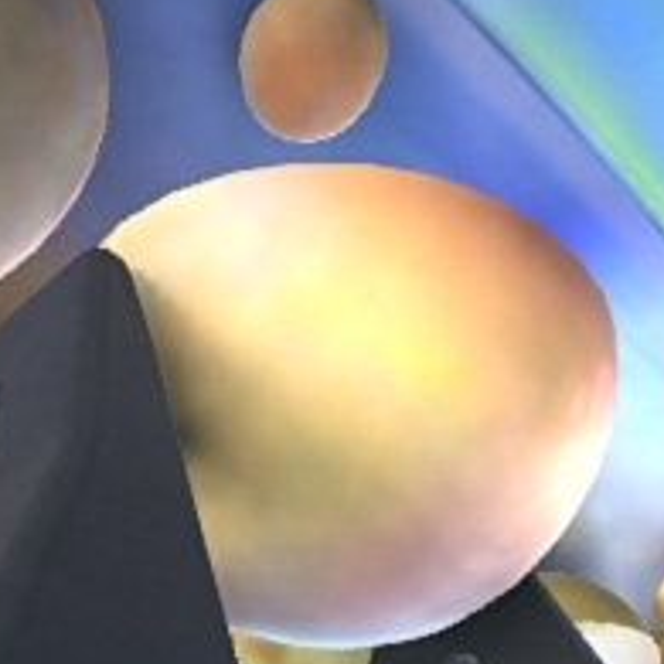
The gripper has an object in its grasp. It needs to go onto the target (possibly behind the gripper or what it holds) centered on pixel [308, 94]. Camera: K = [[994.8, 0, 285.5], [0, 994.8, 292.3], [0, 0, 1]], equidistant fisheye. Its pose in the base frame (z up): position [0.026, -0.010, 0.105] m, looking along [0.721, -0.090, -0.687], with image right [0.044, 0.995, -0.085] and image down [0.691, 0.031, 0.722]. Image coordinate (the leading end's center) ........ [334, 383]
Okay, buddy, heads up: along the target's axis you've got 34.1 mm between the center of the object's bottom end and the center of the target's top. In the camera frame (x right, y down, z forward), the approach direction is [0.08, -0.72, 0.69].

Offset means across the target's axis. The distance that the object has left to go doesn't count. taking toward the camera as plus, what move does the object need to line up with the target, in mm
+10.3 mm
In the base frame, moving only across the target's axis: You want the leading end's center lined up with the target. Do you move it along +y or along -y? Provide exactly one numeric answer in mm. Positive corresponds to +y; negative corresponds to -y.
-4.7
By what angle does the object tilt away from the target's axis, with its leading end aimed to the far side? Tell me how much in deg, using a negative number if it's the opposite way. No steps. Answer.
1
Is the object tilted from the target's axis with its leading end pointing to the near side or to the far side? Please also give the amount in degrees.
1° to the far side
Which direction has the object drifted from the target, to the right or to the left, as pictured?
It has drifted to the right.
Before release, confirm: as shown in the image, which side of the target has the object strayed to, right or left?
Right
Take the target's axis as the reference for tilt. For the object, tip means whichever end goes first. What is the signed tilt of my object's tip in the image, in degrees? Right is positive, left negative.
-2°
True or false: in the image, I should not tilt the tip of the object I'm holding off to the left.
True
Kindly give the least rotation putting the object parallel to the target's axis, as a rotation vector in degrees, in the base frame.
[2, 1, 0]
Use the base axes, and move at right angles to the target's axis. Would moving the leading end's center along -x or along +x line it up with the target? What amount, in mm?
10.8 mm -x
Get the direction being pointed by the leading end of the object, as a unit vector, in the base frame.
[0.02, -0.04, -1.00]
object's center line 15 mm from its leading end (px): [332, 511]
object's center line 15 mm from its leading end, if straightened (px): [325, 512]
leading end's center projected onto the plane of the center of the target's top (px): [348, 166]
